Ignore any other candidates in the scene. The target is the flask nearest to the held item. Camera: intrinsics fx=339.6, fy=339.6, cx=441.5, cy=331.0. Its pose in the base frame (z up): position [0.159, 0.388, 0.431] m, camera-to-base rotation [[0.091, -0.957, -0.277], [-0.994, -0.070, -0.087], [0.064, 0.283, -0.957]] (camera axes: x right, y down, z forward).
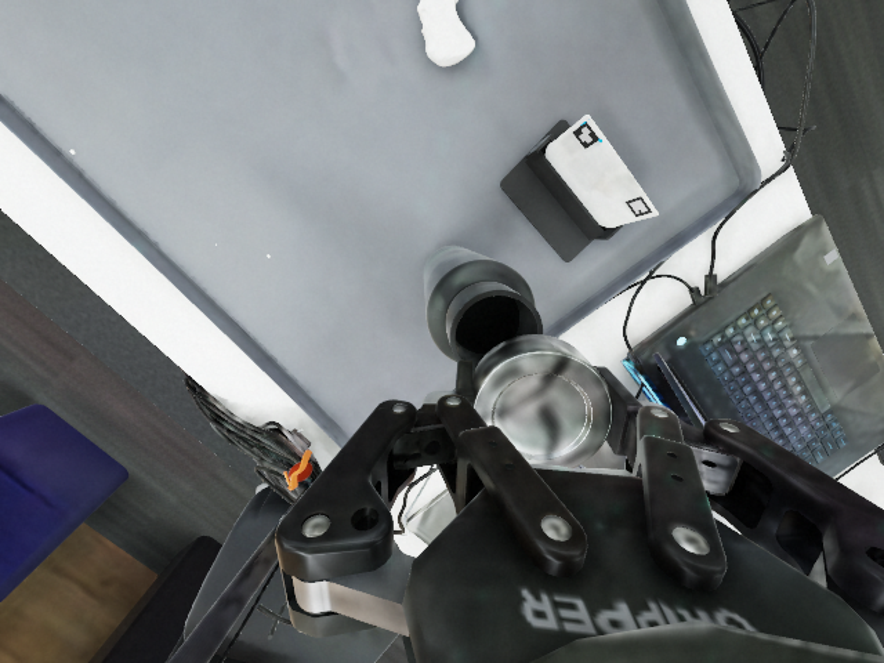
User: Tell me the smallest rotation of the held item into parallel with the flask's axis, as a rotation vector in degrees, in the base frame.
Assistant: [8, 1, 0]
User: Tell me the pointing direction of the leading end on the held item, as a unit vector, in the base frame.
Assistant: [0.02, -0.14, -0.99]
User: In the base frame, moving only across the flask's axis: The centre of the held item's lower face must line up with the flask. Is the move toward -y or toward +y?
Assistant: +y
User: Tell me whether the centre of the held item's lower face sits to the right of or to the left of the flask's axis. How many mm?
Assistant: Right, 11 mm
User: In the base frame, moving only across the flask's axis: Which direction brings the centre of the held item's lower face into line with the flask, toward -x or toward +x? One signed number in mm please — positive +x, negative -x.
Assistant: 18
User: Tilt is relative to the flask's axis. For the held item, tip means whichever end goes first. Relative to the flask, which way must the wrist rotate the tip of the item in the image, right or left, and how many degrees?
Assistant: Left, 8.2 degrees
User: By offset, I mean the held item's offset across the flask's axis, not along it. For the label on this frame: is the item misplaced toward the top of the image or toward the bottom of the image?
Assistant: Bottom
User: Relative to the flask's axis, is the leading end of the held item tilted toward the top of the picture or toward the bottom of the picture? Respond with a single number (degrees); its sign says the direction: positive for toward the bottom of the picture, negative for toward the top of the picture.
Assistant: -0.2
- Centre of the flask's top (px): (496, 337)
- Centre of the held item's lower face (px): (531, 392)
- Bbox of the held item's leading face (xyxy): [469, 333, 594, 445]
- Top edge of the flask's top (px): (499, 289)
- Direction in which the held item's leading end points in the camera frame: [0.08, -0.29, 0.96]
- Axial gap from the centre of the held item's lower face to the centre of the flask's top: 26 mm
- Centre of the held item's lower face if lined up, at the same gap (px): (509, 354)
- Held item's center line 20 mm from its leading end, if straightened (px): (546, 414)
